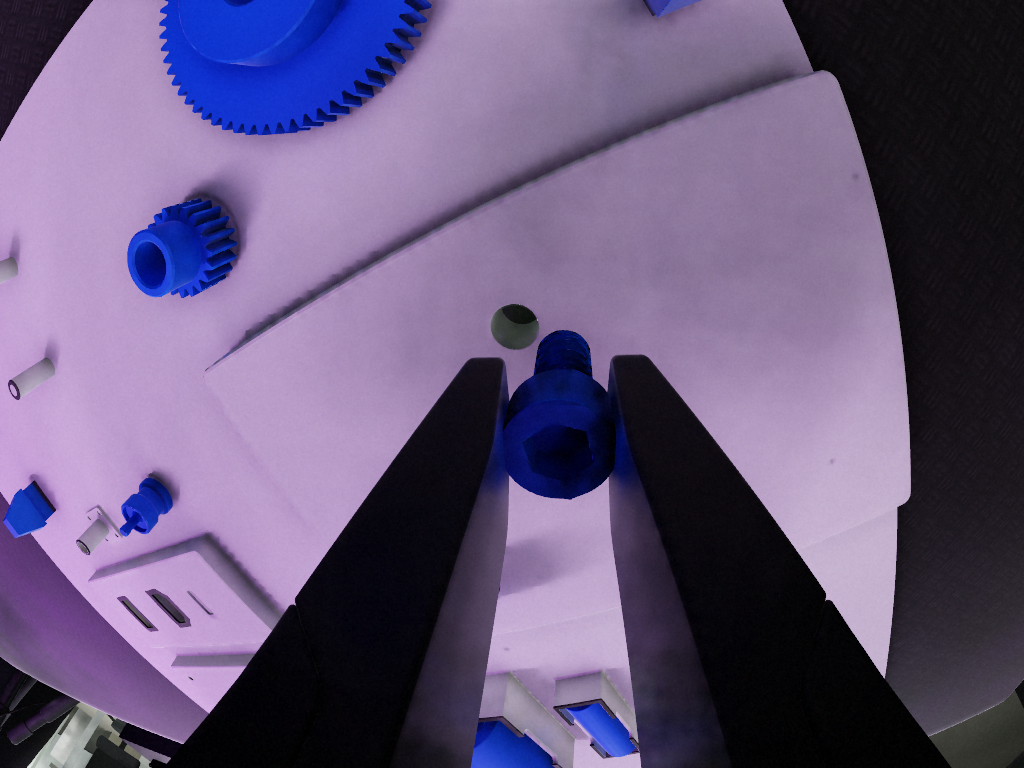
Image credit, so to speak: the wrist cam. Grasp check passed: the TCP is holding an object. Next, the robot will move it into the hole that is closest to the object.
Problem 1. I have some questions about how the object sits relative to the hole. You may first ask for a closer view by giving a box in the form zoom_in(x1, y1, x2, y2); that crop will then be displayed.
zoom_in(410, 210, 690, 490)
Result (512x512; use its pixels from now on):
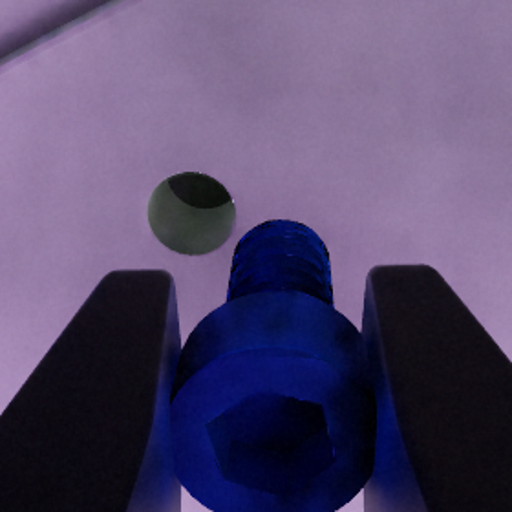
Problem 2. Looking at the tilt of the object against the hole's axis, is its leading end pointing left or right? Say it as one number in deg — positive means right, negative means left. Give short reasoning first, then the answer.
Leading end at (281, 263)
20 mm back along its center line: (271, 380)
If it were straight, that would be at (273, 383)
The difference has a component of 2.2 px left
At about 15.11 px/mm, that's 2.2 / 15.11 = 0.1 mm
Its back end leans asin(0.1 / 20) = 0° that way
=> 0
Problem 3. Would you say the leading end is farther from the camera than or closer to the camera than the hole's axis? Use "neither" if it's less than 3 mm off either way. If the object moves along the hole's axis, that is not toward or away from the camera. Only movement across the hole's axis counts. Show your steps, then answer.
Leading end at (281, 263), hole at (191, 214)
Gap along the axis ≈ 17.1 mm
Pushed straight in, it lands at (284, 196)
Its miss has a component of 35.4 px closer to the camera
Scale that way ≈ 9.18 px/mm
Offset = 35.4 / 9.18 = 3.9 mm
=> closer
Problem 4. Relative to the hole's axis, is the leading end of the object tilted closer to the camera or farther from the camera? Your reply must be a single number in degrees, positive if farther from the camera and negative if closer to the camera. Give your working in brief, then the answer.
If it were straight, the object would be seen about 23° from end-on
It's seen about 23° from end-on
Its back end leans 23 - 23 = 0°
=> 0
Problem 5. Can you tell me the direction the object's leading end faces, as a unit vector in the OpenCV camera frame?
[0.12, -0.44, 0.89]
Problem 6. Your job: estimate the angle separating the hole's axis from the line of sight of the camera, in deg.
21
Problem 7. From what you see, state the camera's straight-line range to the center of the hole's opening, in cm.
9.8 cm
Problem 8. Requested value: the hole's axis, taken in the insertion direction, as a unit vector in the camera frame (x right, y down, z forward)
[0.11, -0.45, 0.89]
